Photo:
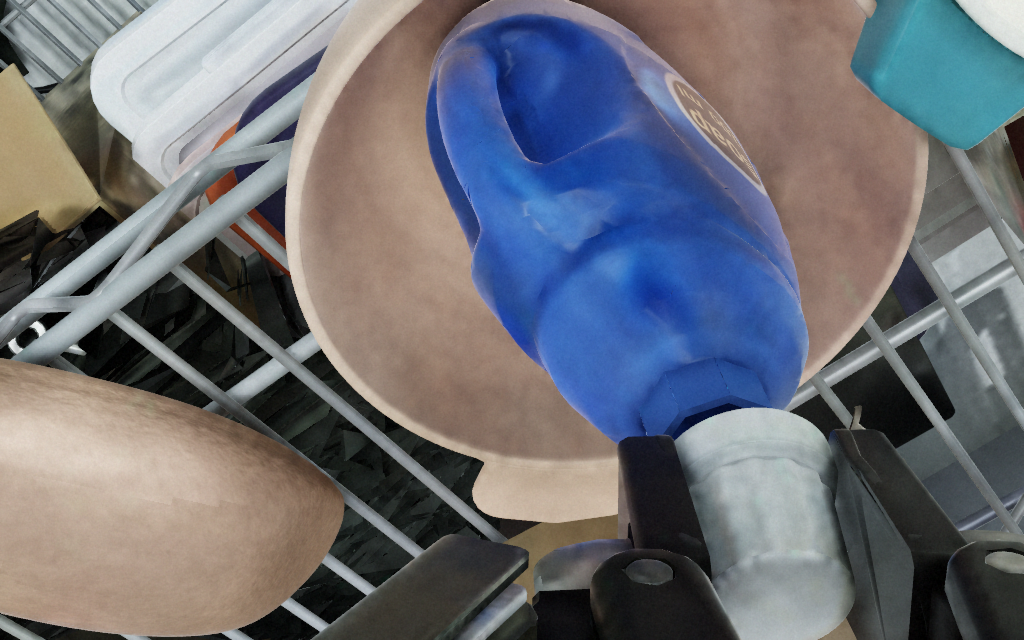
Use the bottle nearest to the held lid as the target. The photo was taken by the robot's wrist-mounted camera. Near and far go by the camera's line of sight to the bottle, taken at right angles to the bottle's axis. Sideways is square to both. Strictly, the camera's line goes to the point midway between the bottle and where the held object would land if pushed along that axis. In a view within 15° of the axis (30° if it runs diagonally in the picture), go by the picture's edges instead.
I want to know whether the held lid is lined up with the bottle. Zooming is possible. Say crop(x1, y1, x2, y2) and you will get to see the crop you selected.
crop(560, 270, 930, 640)
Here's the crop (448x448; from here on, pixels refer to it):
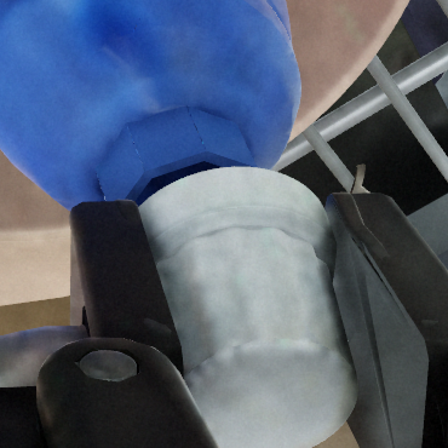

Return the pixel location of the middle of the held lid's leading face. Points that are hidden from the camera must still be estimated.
(220, 243)

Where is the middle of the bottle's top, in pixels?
(191, 213)

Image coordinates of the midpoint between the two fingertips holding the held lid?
(224, 278)

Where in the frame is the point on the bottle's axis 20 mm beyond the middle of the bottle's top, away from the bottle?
(240, 337)

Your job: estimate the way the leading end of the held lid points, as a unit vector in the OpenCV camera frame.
[-0.04, -0.63, 0.78]

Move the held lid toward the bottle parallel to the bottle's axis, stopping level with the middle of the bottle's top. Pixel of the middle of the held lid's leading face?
(198, 189)

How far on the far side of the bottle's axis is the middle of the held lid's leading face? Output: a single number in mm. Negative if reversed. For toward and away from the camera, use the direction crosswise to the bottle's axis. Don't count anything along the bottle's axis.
-3.4

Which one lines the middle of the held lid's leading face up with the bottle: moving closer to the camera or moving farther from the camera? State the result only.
farther
